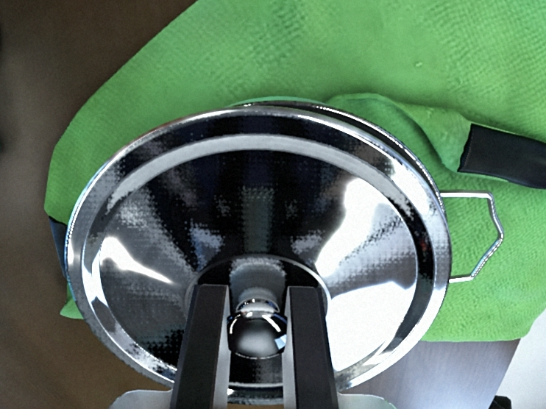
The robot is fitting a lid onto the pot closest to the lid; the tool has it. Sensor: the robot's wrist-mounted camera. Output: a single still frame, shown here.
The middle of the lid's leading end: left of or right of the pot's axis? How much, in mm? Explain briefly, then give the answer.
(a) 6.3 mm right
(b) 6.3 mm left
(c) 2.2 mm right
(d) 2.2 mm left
Leading end at (257, 300), pot at (281, 275)
Gap along the axis ≈ 15.0 mm
Pushed straight on, it lands at (258, 261)
Its miss has a component of 22.4 px left
Scale that way ≈ 3.56 px/mm
Offset = 22.4 / 3.56 = 6.3 mm
Answer: b
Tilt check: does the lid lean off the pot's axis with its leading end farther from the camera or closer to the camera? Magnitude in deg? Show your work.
If it were straight, the lid would be seen about 45° from end-on
It's seen about 46° from end-on
Its tail end leans 46 - 45 = 1° farther from the camera, so its leading end points closer to the camera
Answer: 1° closer
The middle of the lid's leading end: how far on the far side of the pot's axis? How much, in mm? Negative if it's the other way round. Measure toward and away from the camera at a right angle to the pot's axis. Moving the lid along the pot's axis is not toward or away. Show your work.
Leading end at (257, 300), pot at (281, 275)
Gap along the axis ≈ 15.0 mm
Pushed straight on, it lands at (258, 261)
Its miss has a component of 14.2 px closer to the camera
Scale that way ≈ 2.7 px/mm
Offset = 14.2 / 2.7 = 5.3 mm
Answer: -5.3
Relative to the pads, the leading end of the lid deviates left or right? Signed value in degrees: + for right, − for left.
-1
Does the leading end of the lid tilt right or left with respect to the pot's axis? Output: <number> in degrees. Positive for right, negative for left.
0
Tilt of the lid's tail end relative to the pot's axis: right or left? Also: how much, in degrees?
0°
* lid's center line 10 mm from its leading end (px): (257, 331)
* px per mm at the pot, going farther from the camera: 2.6
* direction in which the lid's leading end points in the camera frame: [-0.06, -0.61, 0.79]
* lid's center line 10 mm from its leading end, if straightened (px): (257, 331)
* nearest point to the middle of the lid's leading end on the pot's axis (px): (283, 314)
